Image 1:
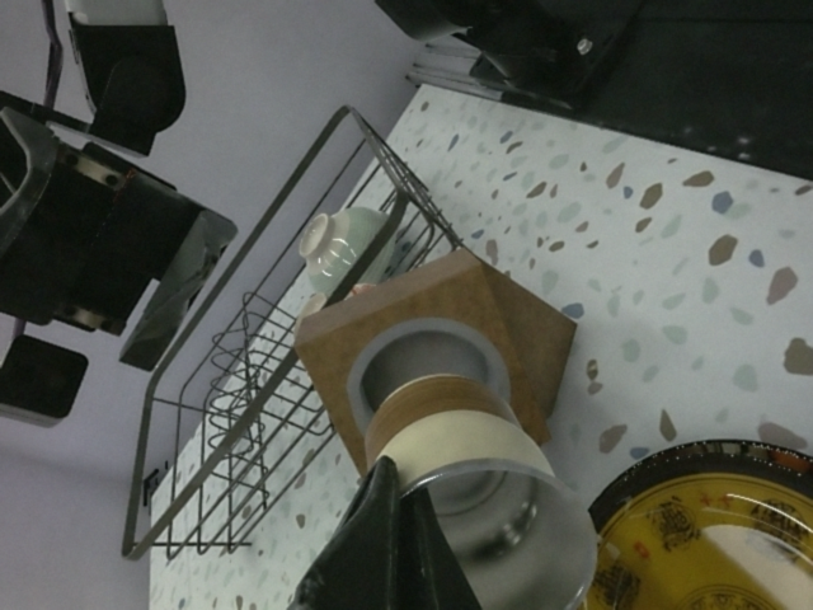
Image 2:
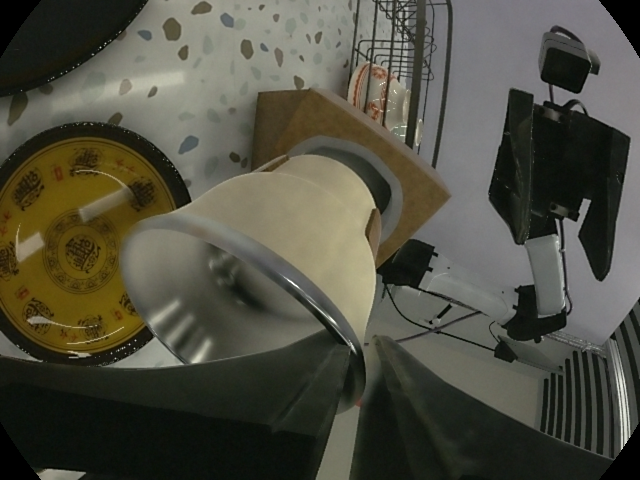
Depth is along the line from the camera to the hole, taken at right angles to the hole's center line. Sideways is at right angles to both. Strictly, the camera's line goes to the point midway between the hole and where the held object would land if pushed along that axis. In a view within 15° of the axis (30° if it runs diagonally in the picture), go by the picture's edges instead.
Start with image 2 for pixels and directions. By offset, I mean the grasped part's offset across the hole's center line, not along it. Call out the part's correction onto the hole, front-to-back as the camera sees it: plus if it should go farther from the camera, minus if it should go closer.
+2 mm
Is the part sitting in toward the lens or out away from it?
in
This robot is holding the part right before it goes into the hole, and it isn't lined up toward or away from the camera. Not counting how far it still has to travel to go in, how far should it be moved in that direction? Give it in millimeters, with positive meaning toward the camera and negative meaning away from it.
-2 mm
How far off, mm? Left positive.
6 mm
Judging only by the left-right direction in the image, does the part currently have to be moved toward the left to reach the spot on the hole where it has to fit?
No
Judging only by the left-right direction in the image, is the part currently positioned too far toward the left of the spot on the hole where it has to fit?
Yes
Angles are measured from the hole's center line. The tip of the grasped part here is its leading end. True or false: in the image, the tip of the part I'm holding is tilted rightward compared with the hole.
True
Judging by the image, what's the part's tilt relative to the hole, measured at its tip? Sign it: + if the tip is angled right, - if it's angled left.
3°
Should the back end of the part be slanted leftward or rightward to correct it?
It should be slanted rightward.
